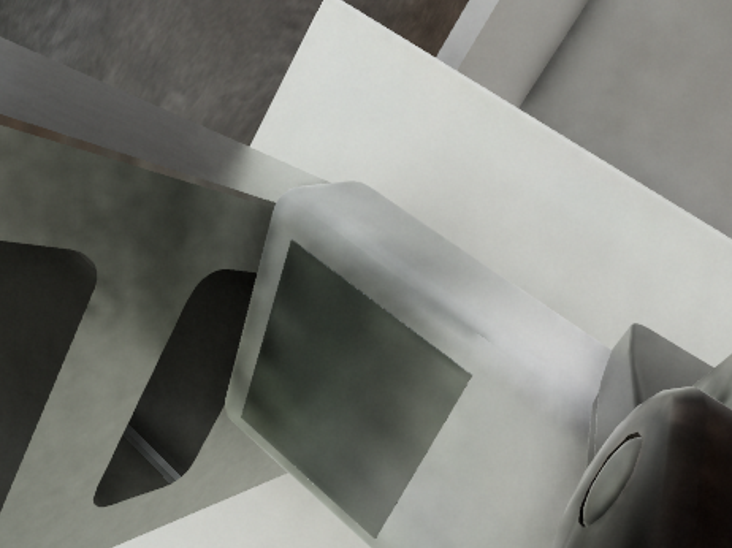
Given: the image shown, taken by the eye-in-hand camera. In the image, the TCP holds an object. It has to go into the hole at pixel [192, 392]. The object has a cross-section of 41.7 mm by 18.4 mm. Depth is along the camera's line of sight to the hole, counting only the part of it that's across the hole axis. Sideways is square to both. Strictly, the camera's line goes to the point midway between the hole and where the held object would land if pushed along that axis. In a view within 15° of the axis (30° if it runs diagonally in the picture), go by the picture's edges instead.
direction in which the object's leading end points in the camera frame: [-0.76, -0.59, 0.27]
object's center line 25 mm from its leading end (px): (403, 397)
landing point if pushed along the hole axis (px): (276, 295)
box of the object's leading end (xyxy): [215, 175, 353, 409]
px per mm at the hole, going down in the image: 6.8
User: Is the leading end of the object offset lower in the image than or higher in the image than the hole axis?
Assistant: higher
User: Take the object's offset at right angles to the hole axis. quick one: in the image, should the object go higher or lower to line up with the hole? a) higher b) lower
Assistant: b
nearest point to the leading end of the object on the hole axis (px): (196, 396)
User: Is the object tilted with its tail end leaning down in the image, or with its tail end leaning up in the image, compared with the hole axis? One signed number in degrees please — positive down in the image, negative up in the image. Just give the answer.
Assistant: 0
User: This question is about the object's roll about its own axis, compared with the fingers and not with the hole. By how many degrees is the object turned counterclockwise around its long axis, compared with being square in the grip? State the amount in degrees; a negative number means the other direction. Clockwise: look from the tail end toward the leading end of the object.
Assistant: 9
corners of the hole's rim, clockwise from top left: (203, 266), (293, 277), (183, 480), (84, 514)
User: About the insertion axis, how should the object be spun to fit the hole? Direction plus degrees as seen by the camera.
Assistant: CW 19°
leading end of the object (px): (280, 299)
